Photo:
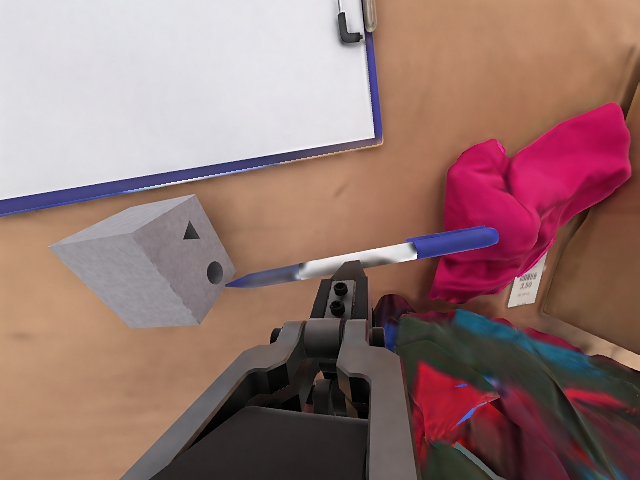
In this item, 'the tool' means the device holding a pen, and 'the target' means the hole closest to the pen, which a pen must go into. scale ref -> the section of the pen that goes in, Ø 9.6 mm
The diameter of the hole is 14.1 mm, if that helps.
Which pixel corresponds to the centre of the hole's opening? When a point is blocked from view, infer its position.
x=215, y=272

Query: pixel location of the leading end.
x=225, y=285

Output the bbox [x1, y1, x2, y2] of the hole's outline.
[206, 261, 222, 284]

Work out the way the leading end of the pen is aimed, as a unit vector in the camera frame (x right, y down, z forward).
[-0.98, 0.19, 0.08]

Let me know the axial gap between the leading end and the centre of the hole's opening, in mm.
5.1 mm

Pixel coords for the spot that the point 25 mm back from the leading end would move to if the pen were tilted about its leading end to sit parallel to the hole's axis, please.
x=262, y=282

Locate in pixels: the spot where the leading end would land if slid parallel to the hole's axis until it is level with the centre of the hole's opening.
x=218, y=286

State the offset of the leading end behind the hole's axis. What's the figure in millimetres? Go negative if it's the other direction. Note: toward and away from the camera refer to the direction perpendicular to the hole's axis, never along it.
2.2

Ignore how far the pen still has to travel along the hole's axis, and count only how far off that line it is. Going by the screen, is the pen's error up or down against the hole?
The error is down on the screen.

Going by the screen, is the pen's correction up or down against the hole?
The correction is up on the screen.

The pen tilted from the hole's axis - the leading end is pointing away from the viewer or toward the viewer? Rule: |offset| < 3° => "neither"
Toward

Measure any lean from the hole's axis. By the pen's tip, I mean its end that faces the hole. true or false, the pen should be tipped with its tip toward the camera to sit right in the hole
false

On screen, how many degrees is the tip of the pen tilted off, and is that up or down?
4.7°, down
